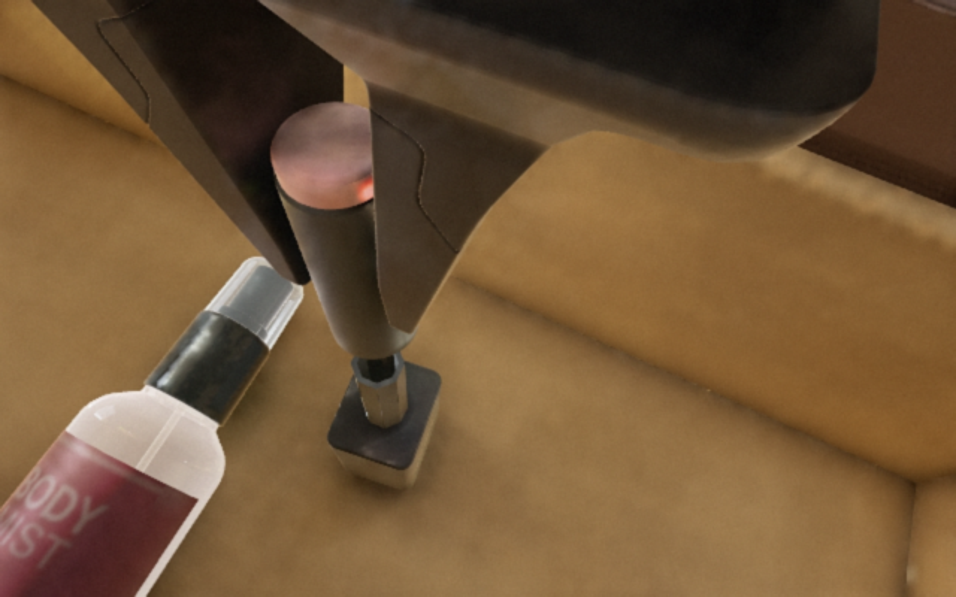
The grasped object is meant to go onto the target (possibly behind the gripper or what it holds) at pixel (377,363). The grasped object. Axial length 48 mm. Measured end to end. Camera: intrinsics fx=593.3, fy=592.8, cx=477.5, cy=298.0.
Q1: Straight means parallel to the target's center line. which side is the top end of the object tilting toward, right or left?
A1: left

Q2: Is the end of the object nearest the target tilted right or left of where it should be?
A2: right

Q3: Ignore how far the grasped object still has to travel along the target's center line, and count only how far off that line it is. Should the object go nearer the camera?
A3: No

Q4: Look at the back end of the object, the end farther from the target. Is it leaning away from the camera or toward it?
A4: Away

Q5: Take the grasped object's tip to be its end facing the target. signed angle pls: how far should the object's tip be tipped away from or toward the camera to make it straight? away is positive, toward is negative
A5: +5°

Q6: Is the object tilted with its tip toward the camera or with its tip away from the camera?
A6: It's tilted 5° with its tip toward the camera.

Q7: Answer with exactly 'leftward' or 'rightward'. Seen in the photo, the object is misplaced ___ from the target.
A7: rightward
